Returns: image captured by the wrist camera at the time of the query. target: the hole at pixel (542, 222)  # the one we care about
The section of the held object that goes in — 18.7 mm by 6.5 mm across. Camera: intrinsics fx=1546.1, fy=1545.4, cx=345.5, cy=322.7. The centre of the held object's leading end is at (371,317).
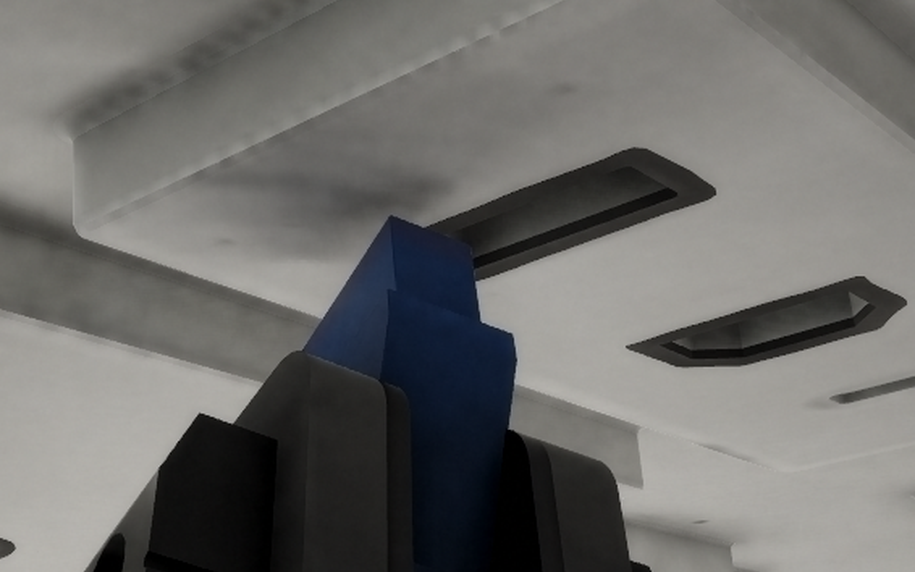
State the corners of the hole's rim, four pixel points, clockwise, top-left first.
(409,247), (629,164), (683,195), (468,271)
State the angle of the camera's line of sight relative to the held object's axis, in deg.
43°
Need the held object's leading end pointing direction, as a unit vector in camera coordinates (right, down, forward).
[-0.02, -0.68, 0.73]
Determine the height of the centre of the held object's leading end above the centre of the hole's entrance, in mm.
6.6 mm
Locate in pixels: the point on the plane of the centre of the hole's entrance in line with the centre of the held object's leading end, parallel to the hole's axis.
(365,235)
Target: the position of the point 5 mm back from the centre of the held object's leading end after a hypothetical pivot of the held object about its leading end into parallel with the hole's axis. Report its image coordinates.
(375,382)
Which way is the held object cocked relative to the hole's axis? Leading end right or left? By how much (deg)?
left, 1°
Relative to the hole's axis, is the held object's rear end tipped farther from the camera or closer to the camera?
closer
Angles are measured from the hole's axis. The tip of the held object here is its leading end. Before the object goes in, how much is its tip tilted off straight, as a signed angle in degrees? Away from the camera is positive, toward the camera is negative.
+27°
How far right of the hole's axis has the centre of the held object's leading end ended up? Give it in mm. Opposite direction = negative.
-13.2
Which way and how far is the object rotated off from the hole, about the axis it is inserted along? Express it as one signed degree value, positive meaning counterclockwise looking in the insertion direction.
+22°
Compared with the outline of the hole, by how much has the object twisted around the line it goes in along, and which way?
Anticlockwise, 22°.
